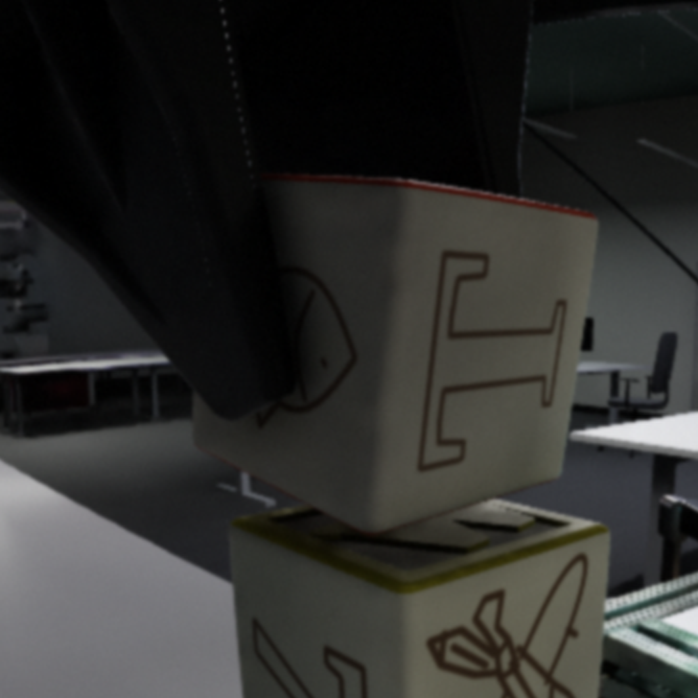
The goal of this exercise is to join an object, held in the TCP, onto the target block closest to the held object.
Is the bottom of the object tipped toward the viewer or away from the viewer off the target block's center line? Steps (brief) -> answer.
If it were straight, the object would be seen about 79° from end-on
It's seen about 72° from end-on
Its upper end leans 79 - 72 = 7° toward the viewer, so its bottom points away from the viewer
Answer: Away

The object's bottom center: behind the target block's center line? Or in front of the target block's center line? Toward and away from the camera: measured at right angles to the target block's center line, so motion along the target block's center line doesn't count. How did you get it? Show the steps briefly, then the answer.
Bottom at (375, 464), target block at (417, 521)
Gap along the axis ≈ 5.0 mm
Pushed straight on, it lands at (376, 507)
Its miss has a component of 13.5 px away from the viewer
Scale that way ≈ 2.3 px/mm
Offset = 13.5 / 2.3 = 5.9 mm
Answer: Behind

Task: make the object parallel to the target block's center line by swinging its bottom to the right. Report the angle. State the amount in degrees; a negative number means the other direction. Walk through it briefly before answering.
Bottom at (375, 464)
30 mm back along its center line: (404, 189)
If it were straight, that would be at (378, 191)
The difference has a component of 26.9 px to the right
At about 9.48 px/mm, that's 26.9 / 9.48 = 2.8 mm
Its upper end leans asin(2.8 / 30) = 5° that way, so its bottom points to the left
Answer: 5

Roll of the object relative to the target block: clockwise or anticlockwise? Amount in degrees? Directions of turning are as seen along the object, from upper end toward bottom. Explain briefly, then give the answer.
Across its bottom, its midline runs from (292, 429) to (481, 508)
Matched to the target block, that would run from (300, 428) to (472, 511)
So it's rolled about 5° anticlockwise
Answer: Anticlockwise, 5°

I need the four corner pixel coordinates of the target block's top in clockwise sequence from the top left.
(222, 517), (426, 479), (617, 523), (403, 590)

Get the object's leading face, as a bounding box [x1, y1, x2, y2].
[187, 415, 564, 543]

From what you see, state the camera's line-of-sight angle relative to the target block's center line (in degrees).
75°
